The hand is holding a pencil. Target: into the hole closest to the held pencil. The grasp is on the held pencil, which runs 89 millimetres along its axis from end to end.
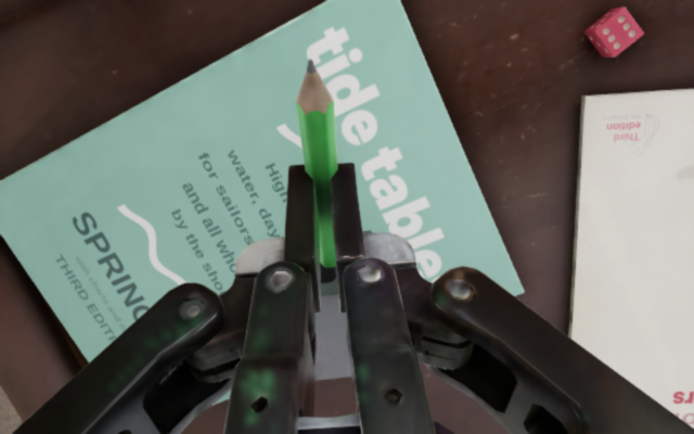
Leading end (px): [330, 257]
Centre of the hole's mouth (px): [323, 271]
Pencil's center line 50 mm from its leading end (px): [321, 172]
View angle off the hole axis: 47 degrees
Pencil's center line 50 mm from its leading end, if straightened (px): [306, 134]
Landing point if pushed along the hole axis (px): [332, 266]

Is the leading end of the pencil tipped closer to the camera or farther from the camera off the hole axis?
Farther

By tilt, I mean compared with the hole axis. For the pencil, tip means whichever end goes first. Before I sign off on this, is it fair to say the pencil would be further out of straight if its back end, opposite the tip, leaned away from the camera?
No

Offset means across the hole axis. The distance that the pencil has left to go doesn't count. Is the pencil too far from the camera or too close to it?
Too far from the camera, by 1.8 mm.

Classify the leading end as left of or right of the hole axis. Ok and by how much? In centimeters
Right, 0.35 cm

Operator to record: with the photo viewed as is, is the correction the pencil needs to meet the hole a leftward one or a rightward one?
Leftward

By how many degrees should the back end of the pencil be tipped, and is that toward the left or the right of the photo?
2°, toward the left.

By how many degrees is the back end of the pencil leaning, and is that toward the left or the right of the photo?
2°, toward the right.
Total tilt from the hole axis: 20 degrees
